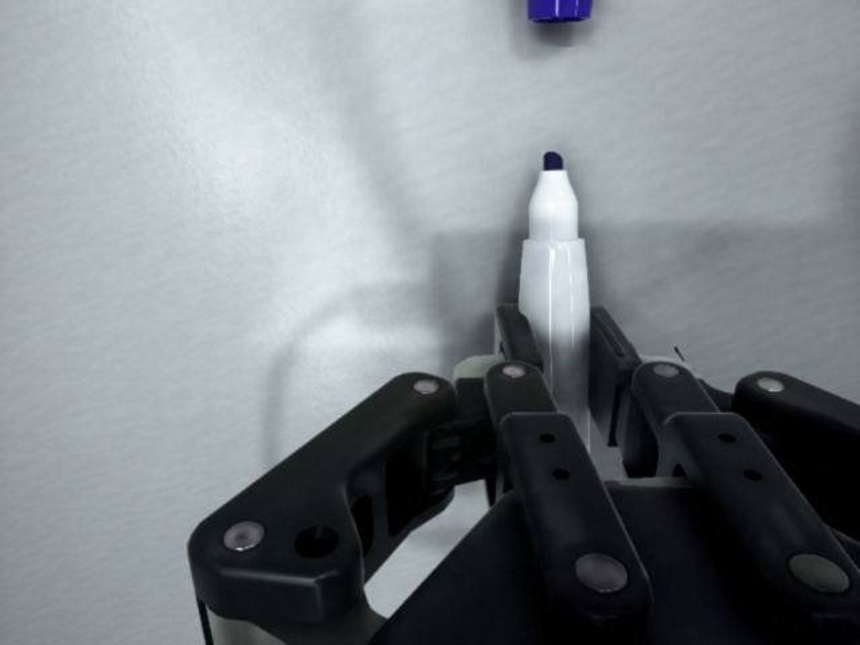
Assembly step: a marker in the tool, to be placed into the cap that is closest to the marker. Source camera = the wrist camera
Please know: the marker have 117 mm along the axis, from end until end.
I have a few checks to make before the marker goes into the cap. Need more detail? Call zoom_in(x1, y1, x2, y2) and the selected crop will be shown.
zoom_in(370, 0, 740, 370)
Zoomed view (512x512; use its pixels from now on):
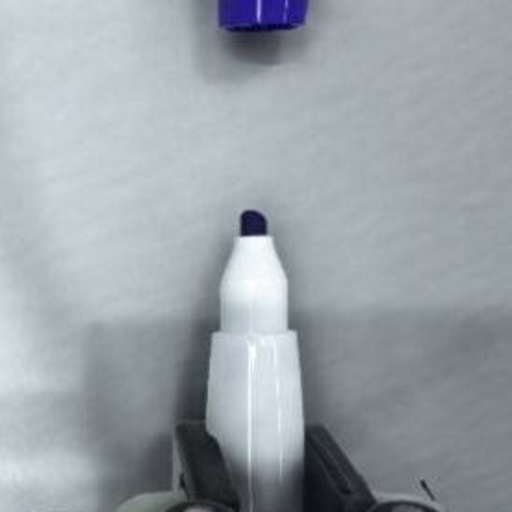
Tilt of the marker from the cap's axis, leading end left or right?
Left
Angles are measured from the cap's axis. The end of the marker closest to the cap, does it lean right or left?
It leans left.
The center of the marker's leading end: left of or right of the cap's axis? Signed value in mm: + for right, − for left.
0.0
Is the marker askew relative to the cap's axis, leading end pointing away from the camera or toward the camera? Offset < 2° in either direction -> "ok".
Away
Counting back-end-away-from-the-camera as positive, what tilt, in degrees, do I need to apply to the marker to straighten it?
10 degrees
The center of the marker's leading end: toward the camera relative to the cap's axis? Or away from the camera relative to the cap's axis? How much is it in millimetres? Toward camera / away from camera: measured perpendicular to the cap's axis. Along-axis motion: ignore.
Can't tell exactly from this view: probably between 12.0 mm toward and 3.0 mm away. A closer look or another angle would help.
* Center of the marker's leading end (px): [251, 210]
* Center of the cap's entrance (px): [261, 28]
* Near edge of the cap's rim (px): [261, 24]
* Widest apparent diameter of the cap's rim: 76 px
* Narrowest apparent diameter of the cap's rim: 7 px
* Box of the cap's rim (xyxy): [223, 24, 299, 31]
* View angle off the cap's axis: 85°
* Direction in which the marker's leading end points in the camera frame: [-0.04, -0.98, -0.17]
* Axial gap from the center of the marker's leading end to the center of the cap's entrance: 29.5 mm
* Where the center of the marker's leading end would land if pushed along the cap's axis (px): [260, 27]
